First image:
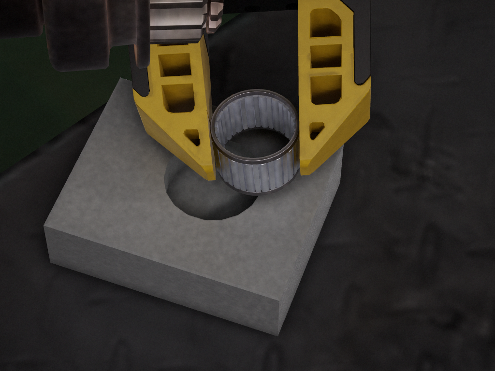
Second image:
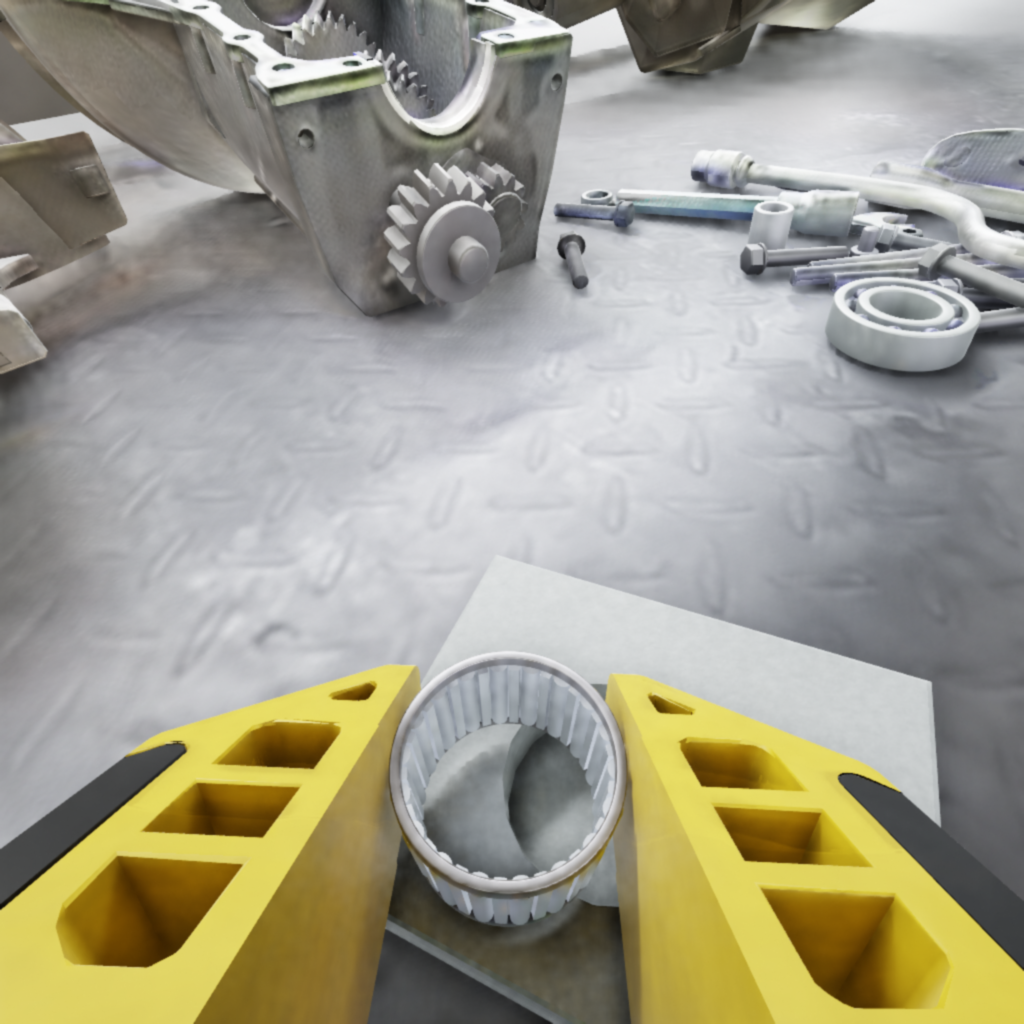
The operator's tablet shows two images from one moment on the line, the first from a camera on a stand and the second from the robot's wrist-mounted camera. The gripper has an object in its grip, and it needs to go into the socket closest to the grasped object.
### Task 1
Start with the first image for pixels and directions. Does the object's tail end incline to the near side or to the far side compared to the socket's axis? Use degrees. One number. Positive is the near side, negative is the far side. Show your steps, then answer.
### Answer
Lower end at (258, 160)
20 mm back along its center line: (255, 128)
If it were straight, that would be at (259, 128)
The difference has a component of 0.2 px to the far side
At about 2.27 px/mm, that's 0.2 / 2.27 = 0.1 mm
Its tail end leans asin(0.1 / 20) = 0° that way
Answer: 0

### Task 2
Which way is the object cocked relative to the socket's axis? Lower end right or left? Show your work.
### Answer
Lower end at (258, 160)
20 mm back along its center line: (255, 128)
If it were straight, that would be at (259, 128)
The difference has a component of 4.0 px left
At about 2.81 px/mm, that's 4.0 / 2.81 = 1.4 mm
Its tail end leans asin(1.4 / 20) = 4° that way, so its lower end points right
Answer: right

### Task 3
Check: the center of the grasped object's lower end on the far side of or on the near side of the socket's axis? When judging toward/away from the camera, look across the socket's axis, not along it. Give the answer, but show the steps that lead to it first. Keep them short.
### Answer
The first image: lower end at (258, 160), socket at (213, 178)
The second image: lower end at (508, 809), socket at (608, 781)
Let g be the gap along the axis, d the offset away from the first image's camera, and s the offset to the right in the first image
s ≈ 16.6 mm
In the first image it looks 6.2 mm out along the axis: 0.56 g + 0.83 d - 0.02 s = 6.2
In the second image it looks -7.5 mm out along the axis: 0.34 g - 0.92 d - 0.18 s = -7.5
Solving: g = 2.8 mm, d = 6.0 mm
Answer: far side

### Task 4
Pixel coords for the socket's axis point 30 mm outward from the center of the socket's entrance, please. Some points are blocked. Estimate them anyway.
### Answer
(212, 130)

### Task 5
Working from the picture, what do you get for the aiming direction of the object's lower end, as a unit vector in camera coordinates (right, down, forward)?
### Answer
[0.07, 0.56, 0.83]

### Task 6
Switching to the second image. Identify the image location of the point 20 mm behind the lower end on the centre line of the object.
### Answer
(508, 761)

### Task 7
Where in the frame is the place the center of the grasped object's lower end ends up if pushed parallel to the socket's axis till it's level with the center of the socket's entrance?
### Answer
(509, 815)

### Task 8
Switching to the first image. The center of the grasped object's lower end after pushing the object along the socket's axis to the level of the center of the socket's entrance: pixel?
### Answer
(258, 165)

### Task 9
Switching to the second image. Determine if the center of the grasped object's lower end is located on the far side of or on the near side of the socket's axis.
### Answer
near side

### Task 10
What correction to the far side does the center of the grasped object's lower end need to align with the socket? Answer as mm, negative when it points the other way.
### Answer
5.5
